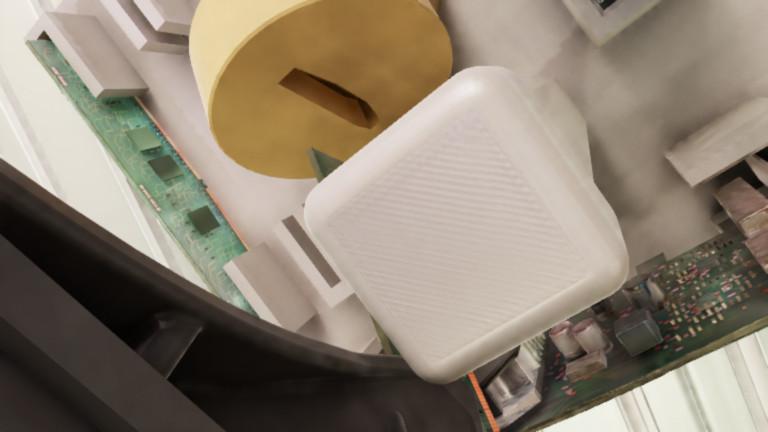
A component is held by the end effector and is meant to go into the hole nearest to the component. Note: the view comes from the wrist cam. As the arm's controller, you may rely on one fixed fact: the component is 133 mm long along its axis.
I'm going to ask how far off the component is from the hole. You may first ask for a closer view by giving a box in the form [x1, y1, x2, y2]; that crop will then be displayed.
[200, 20, 420, 240]
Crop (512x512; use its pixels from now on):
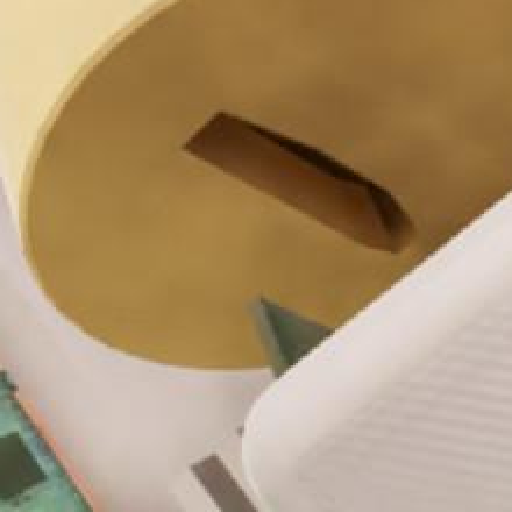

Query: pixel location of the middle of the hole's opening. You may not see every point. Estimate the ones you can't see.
(319, 187)

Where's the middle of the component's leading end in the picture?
(345, 342)

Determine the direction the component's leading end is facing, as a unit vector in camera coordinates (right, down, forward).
[-0.36, -0.81, 0.47]

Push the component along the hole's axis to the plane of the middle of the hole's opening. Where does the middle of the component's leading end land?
(296, 226)

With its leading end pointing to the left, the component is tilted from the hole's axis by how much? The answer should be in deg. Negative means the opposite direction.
0

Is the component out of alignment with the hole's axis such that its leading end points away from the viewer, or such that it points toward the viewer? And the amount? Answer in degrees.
Toward, 1°

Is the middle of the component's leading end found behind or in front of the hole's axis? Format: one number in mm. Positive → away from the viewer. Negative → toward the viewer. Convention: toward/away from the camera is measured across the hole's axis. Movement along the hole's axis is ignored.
5

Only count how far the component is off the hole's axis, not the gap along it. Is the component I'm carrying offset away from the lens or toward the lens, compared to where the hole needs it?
It's offset away from the lens.
